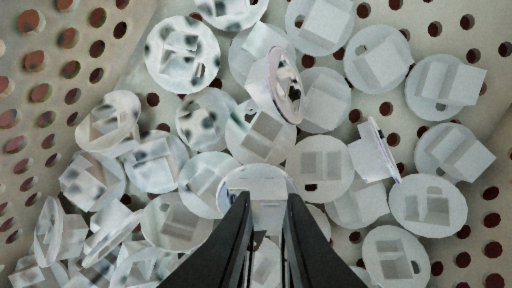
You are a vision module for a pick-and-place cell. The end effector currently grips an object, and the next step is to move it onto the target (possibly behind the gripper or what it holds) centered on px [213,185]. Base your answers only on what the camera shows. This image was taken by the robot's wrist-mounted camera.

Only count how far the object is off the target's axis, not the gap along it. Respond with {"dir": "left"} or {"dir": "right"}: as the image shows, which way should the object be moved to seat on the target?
{"dir": "left"}
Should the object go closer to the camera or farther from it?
Farther
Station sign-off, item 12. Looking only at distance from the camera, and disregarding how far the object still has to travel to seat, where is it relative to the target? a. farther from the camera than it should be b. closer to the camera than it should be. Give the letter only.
b
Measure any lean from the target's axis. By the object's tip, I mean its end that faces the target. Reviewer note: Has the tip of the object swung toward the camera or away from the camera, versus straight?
The tip has swung 16.2° toward the camera.
